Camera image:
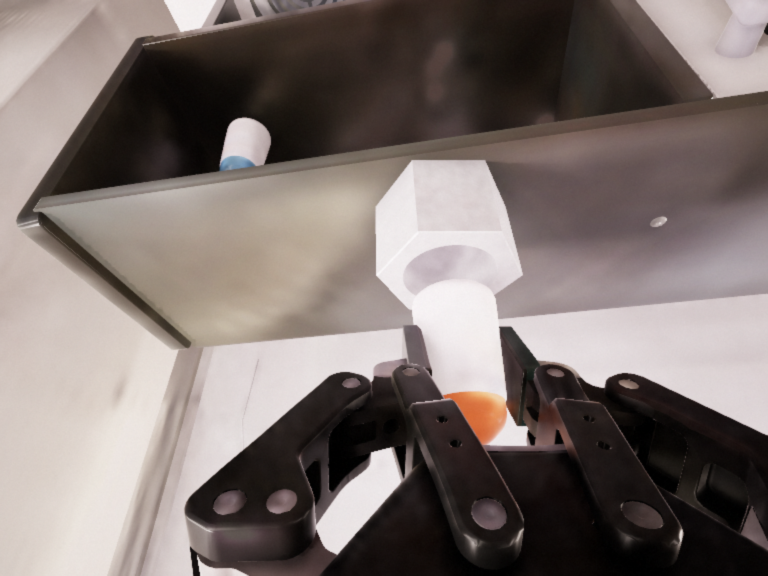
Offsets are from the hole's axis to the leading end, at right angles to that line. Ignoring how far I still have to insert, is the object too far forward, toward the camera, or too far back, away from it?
It's too far back.
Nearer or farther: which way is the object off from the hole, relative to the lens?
Farther
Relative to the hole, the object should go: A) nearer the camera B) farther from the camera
A
